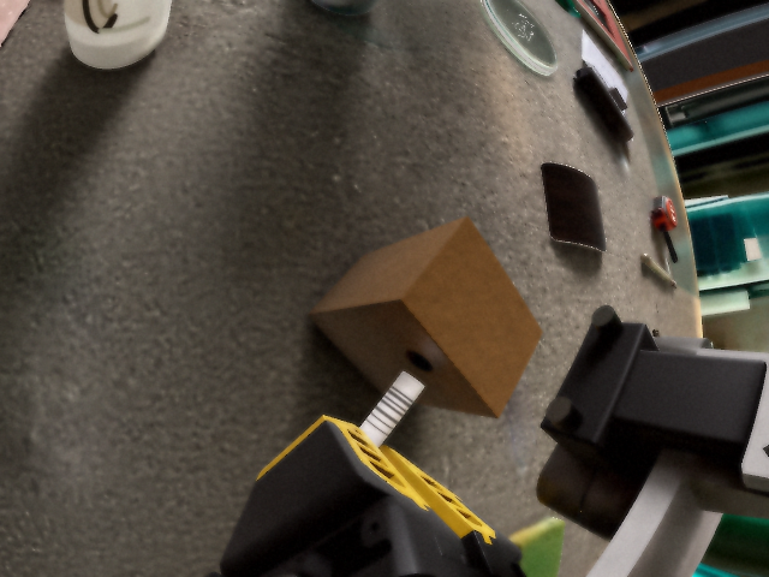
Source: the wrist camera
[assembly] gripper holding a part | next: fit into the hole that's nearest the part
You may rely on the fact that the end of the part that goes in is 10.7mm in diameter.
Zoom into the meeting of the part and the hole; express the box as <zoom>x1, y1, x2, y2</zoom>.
<zoom>330, 320, 460, 450</zoom>
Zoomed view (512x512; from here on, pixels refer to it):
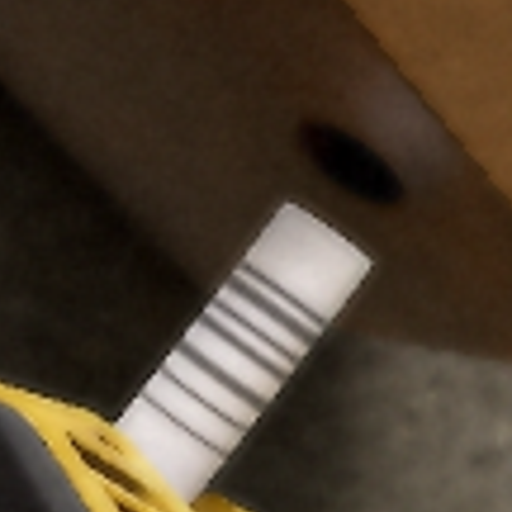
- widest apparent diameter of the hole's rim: 128 px
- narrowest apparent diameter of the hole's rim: 49 px
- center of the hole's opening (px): (349, 164)
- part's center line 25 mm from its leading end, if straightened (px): (183, 431)
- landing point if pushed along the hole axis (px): (378, 163)
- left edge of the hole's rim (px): (296, 126)

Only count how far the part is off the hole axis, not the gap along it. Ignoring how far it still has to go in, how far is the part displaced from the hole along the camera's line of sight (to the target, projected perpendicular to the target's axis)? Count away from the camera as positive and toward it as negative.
-4.7 mm

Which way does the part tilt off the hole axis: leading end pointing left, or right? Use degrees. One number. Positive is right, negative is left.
1
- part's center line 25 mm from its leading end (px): (178, 431)

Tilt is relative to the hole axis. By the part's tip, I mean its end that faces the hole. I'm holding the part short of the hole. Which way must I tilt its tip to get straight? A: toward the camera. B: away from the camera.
B

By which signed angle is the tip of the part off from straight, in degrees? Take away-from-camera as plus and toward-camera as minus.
-15°
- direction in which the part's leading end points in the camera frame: [0.60, -0.76, 0.23]

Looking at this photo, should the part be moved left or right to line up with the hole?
It should be moved left.
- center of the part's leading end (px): (328, 233)
